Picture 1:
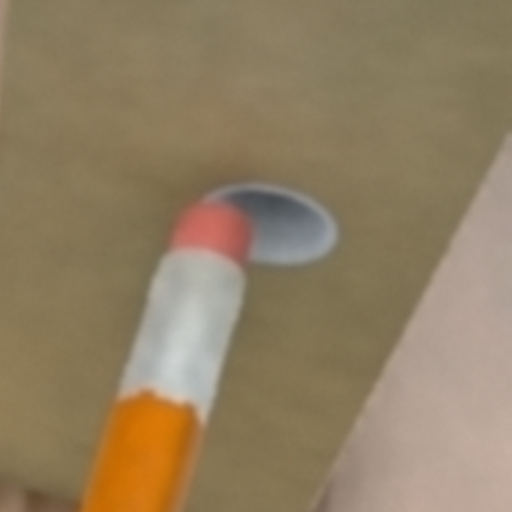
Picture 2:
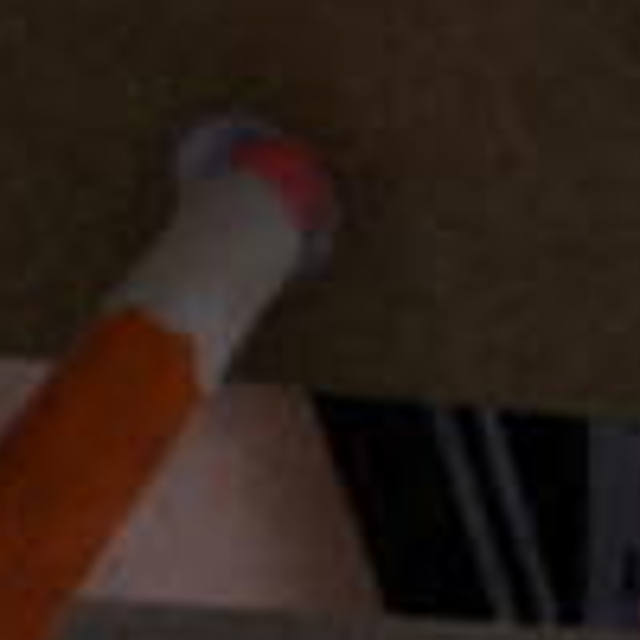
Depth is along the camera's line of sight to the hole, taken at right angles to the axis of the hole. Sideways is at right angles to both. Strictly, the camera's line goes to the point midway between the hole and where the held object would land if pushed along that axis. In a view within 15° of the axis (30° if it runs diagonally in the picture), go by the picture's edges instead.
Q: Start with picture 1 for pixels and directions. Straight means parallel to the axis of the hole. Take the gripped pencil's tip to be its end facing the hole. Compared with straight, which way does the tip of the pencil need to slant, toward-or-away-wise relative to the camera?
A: Toward the camera
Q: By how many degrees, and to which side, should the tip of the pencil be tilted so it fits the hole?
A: 2° to the left
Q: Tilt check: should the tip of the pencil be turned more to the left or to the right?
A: left
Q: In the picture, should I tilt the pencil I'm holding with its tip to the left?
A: Yes
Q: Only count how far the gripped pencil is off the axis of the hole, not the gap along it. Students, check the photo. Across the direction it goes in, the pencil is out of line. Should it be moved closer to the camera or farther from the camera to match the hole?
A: Farther
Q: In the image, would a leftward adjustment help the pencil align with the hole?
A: No
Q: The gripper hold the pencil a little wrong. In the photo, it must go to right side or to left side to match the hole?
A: Right side
